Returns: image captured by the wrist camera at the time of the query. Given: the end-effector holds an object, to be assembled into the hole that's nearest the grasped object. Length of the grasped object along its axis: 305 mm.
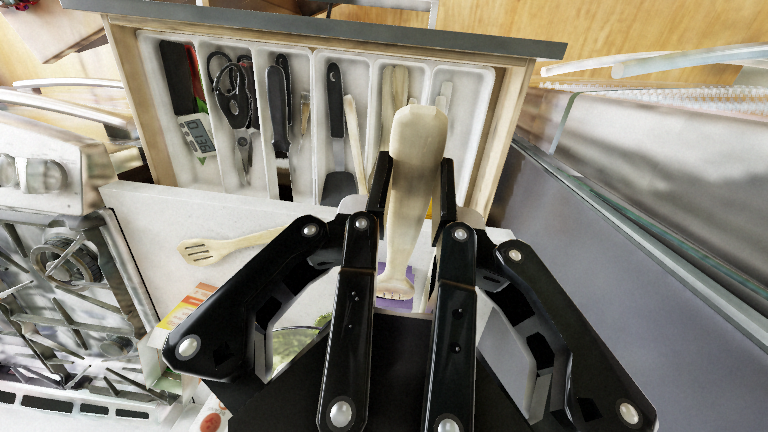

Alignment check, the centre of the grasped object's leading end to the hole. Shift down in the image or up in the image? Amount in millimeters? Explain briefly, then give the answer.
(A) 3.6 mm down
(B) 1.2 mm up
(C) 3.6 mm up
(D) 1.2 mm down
Leading end at (391, 297), hole at (387, 296)
Gap along the axis ≈ 7.6 mm
Pushed straight in, it lands at (391, 299)
Its miss has a component of 2.7 px down in the image
Scale that way ≈ 0.74 px/mm
Offset = 2.7 / 0.74 = 3.6 mm
Answer: C
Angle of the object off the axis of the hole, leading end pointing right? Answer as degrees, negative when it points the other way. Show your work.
Leading end at (391, 297)
50 mm back along its center line: (393, 287)
If it were straight, that would be at (393, 287)
The difference has a component of 0.5 px left
At about 0.85 px/mm, that's 0.5 / 0.85 = 0.6 mm
Its back end leans asin(0.6 / 50) = 1° that way, so its leading end points right
Answer: +1
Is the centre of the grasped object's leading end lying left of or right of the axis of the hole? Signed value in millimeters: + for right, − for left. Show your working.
Leading end at (391, 297), hole at (387, 296)
Gap along the axis ≈ 7.6 mm
Pushed straight in, it lands at (391, 299)
Its miss has a component of 3.9 px right
Scale that way ≈ 0.73 px/mm
Offset = 3.9 / 0.73 = 5.3 mm
Answer: +5.3
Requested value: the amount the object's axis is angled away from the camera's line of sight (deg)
13°
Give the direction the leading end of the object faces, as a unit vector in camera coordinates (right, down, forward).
[-0.02, 0.49, 0.87]
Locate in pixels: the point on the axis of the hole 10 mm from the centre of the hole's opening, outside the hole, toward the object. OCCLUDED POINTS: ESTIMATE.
(387, 294)
